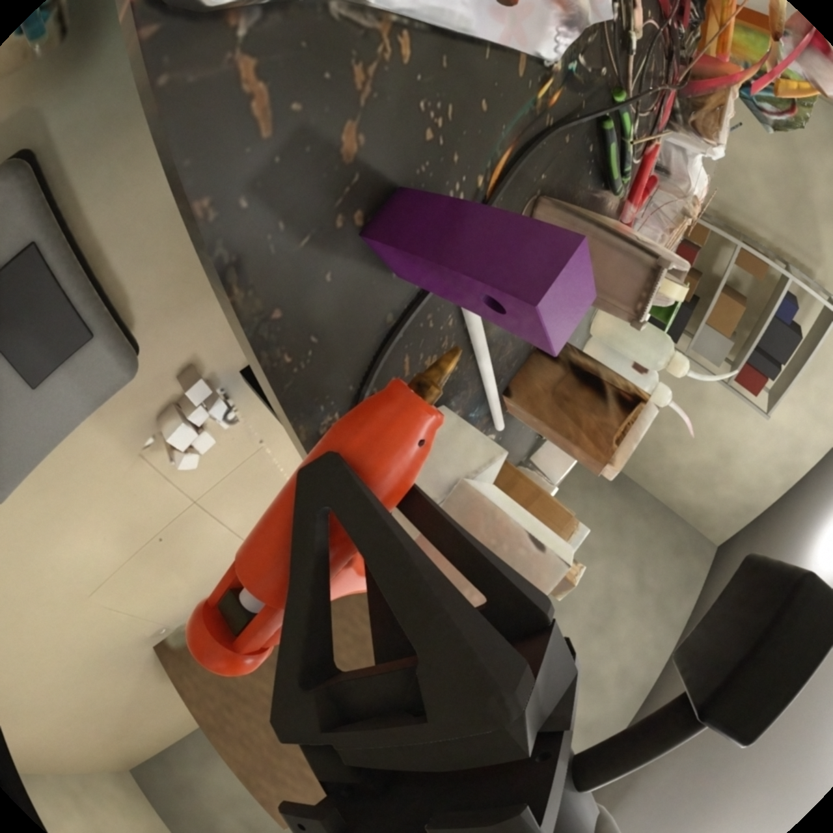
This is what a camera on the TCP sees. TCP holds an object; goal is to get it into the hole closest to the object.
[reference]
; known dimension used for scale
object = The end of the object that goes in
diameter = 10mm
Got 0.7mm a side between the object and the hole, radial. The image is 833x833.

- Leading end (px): (459, 347)
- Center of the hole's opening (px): (492, 303)
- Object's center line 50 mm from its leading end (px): (357, 471)
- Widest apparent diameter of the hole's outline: 34 px
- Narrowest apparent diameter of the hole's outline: 10 px
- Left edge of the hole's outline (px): (478, 293)
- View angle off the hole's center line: 73 deg
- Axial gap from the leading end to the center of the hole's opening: 21 mm
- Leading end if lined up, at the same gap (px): (456, 351)
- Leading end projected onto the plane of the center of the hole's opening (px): (497, 296)
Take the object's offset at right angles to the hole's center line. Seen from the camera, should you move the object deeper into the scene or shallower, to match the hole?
Deeper
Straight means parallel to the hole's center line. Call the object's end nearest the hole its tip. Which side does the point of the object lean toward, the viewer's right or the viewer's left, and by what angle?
The viewer's right, 3°
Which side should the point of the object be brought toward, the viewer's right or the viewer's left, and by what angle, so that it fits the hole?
The viewer's left, 3°
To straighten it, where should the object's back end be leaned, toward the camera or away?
It should be leaned toward the camera.
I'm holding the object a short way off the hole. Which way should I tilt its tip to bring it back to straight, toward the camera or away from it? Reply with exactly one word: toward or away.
away
